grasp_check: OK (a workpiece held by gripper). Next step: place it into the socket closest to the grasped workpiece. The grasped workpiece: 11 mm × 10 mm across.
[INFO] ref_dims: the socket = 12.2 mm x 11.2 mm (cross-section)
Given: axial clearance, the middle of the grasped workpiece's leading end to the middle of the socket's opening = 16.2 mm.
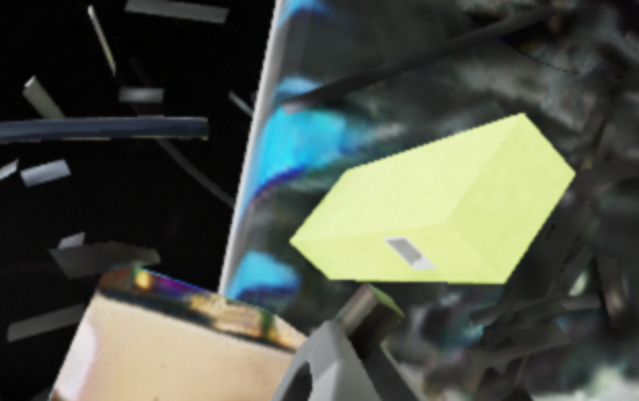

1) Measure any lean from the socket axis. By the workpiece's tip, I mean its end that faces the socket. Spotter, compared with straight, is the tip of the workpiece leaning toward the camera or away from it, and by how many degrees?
Toward the camera, 27°
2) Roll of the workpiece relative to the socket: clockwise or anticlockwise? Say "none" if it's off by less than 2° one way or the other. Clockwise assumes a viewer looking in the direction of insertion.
clockwise
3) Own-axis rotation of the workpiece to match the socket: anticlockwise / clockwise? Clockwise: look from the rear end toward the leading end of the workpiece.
anticlockwise
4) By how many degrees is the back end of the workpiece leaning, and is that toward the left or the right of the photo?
4°, toward the left.
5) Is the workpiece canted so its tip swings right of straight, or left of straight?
Right
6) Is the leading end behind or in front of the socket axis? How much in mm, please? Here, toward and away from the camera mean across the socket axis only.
in front, 3.3 mm
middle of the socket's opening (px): (409, 253)
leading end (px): (384, 298)
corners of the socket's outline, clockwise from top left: (385, 240), (405, 238), (433, 266), (413, 267)
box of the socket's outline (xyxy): [385, 238, 433, 267]
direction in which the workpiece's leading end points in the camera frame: [0.62, -0.77, -0.16]
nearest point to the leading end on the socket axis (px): (377, 297)
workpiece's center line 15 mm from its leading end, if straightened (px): (353, 342)
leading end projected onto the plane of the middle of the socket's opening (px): (416, 253)
